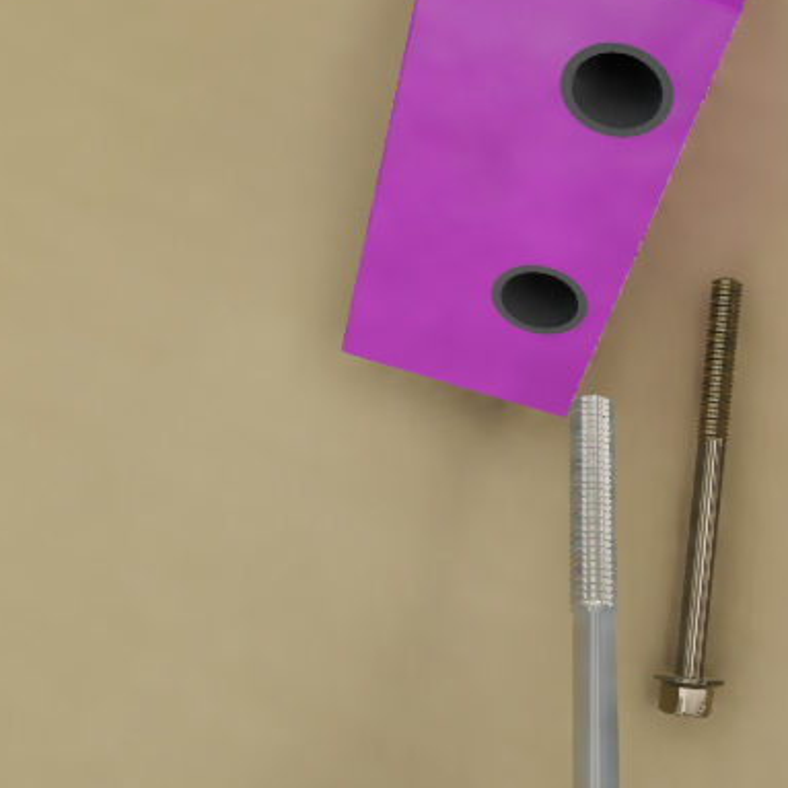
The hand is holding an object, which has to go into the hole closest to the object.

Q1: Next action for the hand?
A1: Swing the object's tail end 10° to the left and 6° nearer to the camera, pivoting on its leading end. Move the object 8.2 mm to the left and 4.9 mm further from the camera. Then push it straight in.

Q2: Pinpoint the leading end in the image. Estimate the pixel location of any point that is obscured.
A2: (591, 402)

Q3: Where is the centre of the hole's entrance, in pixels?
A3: (539, 300)

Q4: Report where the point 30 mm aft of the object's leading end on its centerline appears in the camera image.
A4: (594, 667)

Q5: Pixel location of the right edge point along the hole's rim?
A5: (578, 309)

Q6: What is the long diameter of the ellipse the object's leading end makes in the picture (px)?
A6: 45 px

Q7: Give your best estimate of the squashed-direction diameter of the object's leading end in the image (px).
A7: 24 px

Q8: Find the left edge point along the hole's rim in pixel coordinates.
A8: (500, 291)

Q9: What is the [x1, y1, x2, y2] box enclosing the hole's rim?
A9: [500, 271, 578, 328]

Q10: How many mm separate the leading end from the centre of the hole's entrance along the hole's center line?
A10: 17.6 mm

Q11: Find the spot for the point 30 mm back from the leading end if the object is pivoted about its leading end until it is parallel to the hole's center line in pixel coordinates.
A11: (543, 646)

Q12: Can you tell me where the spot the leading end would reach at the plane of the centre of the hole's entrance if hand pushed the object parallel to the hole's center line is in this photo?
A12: (614, 287)

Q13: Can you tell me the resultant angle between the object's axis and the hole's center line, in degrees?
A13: 12°
